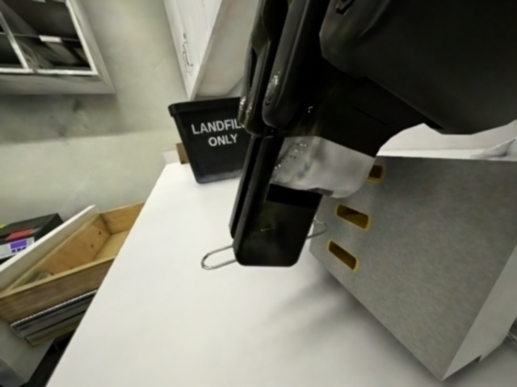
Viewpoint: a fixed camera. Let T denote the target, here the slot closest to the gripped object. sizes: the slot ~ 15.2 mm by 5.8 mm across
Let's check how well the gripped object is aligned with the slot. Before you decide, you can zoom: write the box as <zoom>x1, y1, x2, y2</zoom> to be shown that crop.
<zoom>280, 180, 380, 280</zoom>
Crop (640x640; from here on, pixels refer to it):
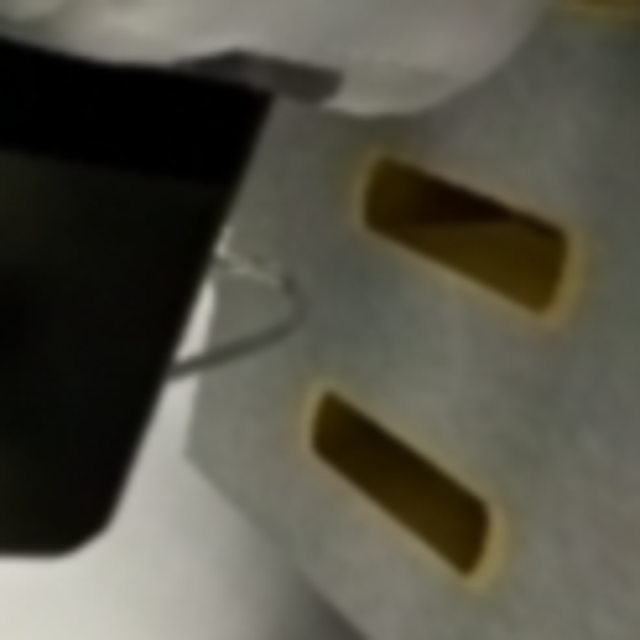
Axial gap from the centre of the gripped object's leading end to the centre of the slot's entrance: 12.9 mm
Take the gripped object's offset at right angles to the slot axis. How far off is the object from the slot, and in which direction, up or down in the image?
2.5 mm down
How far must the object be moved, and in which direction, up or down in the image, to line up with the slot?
2.5 mm up
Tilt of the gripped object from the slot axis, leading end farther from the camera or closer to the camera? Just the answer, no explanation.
Closer
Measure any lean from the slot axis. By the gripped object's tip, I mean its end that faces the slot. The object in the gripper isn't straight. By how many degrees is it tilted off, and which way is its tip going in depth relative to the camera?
8°, tip toward the camera
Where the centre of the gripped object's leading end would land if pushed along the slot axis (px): (447, 266)
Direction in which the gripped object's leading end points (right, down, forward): [0.94, -0.24, 0.23]
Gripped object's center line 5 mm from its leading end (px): (222, 299)
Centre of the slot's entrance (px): (454, 227)
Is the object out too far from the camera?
Yes
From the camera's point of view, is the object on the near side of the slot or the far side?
The far side.
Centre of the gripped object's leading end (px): (290, 276)
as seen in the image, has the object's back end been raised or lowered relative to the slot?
it's been lowered.
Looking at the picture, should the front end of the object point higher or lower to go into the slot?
lower
